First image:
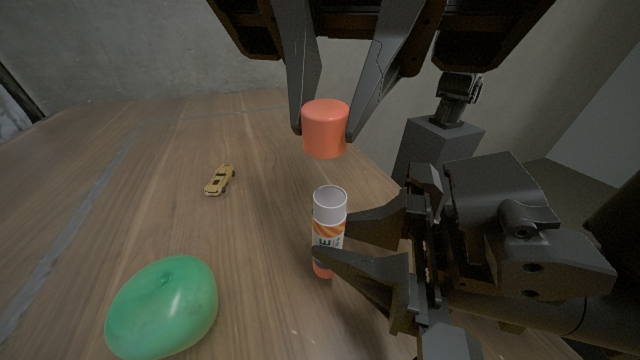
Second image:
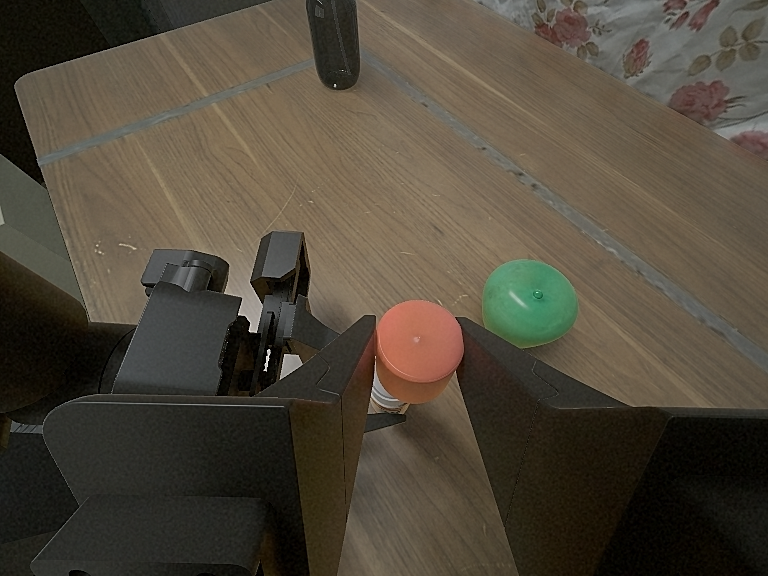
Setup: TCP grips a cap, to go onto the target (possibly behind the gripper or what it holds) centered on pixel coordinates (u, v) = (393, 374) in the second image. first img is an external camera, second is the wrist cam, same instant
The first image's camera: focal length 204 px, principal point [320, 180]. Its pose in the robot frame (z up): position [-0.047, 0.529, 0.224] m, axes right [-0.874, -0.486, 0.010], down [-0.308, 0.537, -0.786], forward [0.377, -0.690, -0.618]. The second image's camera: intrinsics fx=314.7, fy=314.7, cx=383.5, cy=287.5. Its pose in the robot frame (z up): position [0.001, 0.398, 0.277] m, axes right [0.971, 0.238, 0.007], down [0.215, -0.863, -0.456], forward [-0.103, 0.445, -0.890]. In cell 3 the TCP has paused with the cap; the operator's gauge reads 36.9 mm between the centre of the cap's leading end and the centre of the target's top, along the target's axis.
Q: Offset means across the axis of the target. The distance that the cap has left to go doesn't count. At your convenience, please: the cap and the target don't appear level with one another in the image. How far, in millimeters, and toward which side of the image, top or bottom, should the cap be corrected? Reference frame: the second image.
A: Toward the top, 4 mm

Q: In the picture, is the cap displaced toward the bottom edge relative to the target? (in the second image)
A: Yes

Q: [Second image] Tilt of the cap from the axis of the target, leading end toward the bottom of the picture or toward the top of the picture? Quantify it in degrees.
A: 6° down

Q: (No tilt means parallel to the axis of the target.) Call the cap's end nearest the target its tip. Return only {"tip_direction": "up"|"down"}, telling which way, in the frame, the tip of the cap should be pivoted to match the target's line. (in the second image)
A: {"tip_direction": "up"}

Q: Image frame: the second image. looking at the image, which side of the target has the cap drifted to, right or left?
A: right

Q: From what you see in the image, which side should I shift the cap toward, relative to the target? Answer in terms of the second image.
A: The left

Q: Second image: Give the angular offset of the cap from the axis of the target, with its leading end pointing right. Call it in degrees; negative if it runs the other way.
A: 0
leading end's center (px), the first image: [325, 145]
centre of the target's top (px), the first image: [330, 195]
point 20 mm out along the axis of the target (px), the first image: [331, 173]
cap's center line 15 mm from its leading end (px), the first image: [325, 124]
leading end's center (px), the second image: [413, 364]
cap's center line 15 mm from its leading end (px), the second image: [417, 349]
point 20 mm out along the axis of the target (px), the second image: [395, 363]
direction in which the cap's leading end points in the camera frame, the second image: [-0.01, 0.54, 0.84]
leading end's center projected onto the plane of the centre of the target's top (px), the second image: [406, 383]
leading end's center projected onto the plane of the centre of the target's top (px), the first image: [323, 190]

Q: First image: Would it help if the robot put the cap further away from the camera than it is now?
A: No

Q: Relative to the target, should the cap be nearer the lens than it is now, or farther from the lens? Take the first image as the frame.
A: Nearer
